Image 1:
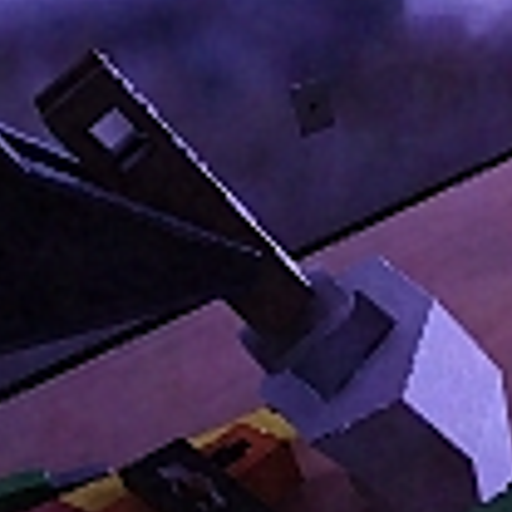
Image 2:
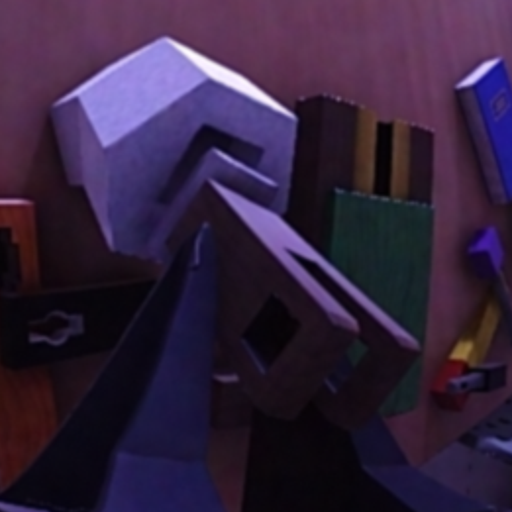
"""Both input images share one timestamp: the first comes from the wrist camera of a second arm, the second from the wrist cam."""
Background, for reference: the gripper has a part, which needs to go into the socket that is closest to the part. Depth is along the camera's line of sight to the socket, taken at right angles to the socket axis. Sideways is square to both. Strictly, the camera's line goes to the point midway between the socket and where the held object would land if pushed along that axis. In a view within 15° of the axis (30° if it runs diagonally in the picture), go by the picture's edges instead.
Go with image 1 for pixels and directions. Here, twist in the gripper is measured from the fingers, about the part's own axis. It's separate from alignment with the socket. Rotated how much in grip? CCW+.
-6°
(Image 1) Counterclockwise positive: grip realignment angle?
+6°
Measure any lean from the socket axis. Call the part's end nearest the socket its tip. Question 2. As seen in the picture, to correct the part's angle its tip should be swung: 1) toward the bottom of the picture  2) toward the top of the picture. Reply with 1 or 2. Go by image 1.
2
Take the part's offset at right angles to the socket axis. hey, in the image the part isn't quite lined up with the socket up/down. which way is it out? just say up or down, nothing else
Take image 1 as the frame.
down
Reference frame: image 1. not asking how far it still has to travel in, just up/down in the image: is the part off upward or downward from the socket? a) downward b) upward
a
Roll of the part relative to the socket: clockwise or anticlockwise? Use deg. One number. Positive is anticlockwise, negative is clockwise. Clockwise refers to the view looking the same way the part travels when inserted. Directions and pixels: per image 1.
-6
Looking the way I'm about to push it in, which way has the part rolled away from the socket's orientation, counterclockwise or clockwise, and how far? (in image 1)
Clockwise, 6°.
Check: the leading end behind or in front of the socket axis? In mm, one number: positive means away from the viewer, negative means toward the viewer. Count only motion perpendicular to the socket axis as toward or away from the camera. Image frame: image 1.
2.2
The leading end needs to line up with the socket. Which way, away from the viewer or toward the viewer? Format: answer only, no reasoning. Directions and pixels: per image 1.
Toward
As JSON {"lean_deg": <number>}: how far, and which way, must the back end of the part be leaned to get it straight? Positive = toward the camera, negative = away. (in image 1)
{"lean_deg": 11}
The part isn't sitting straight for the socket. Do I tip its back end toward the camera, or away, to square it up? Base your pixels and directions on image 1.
Toward
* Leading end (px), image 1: (305, 329)
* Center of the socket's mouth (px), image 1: (342, 346)
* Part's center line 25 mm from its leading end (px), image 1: (244, 265)
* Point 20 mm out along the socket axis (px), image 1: (298, 308)
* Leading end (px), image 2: (211, 214)
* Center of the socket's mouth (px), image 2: (206, 186)
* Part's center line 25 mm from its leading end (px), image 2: (240, 252)
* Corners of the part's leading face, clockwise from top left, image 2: (209, 144), (276, 183), (213, 276), (143, 245)
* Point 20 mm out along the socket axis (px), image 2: (234, 220)
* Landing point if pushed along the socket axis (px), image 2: (195, 193)
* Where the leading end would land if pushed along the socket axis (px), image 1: (332, 351)
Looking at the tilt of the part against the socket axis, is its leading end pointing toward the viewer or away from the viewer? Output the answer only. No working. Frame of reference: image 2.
Away
